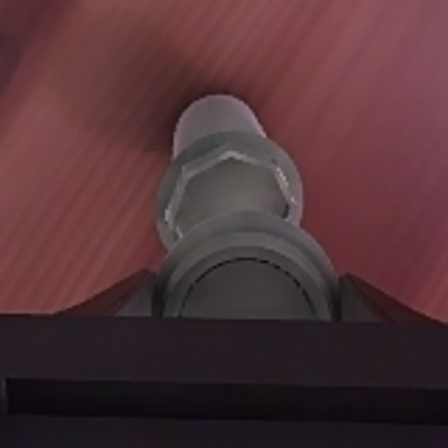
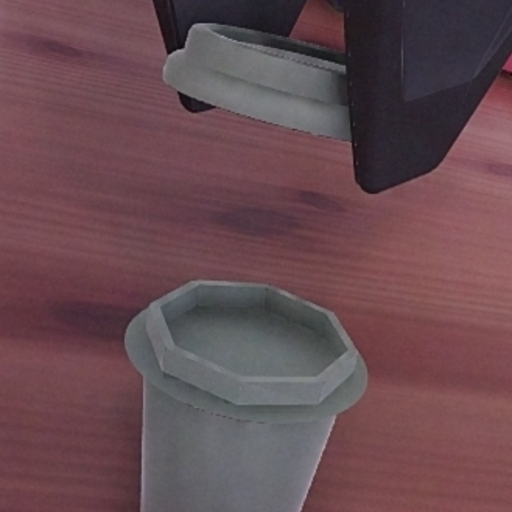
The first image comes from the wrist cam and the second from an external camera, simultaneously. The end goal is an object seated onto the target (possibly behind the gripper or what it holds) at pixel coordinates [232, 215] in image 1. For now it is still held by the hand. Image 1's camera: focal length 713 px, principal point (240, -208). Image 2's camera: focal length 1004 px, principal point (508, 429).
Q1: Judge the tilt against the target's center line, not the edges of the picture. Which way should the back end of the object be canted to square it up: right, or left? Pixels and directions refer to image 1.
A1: It should be canted right.
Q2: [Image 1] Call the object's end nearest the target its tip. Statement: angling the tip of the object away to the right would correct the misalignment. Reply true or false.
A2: false
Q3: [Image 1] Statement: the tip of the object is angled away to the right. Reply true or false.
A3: true
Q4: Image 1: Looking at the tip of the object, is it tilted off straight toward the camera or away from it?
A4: Away
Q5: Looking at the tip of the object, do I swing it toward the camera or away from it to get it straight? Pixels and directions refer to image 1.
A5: Toward
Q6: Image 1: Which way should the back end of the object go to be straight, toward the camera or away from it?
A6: Away from the camera, by 7°.
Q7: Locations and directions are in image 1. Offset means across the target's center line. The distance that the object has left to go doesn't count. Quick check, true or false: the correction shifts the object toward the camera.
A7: False
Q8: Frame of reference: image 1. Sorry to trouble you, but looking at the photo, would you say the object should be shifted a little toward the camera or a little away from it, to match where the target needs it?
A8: away
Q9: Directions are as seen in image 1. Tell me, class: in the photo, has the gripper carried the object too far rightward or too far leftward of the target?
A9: It has carried it too far leftward.
